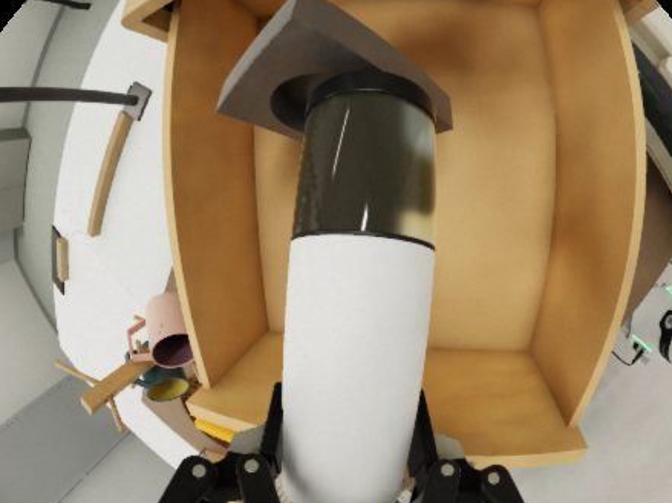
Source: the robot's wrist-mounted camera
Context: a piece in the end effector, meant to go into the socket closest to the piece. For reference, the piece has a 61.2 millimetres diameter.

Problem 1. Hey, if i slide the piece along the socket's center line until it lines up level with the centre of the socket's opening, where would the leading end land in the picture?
(372, 94)
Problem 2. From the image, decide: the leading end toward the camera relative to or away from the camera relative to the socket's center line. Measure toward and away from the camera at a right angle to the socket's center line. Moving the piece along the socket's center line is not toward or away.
toward
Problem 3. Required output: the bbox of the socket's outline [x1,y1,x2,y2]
[269, 73, 383, 137]
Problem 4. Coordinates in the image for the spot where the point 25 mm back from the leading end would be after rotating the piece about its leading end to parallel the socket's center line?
(368, 154)
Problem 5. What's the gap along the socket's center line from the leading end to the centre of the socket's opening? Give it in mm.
10.5 mm
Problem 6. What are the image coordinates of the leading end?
(371, 110)
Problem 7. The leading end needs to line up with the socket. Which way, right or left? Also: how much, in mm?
22.9 mm left
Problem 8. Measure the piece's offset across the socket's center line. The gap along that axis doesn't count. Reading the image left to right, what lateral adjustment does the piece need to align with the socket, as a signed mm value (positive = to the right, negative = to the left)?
-22.9 mm
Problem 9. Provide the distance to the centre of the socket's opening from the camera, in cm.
16.8 cm
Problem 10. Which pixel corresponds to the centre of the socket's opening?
(326, 109)
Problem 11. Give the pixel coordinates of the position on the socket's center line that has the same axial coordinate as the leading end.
(324, 125)
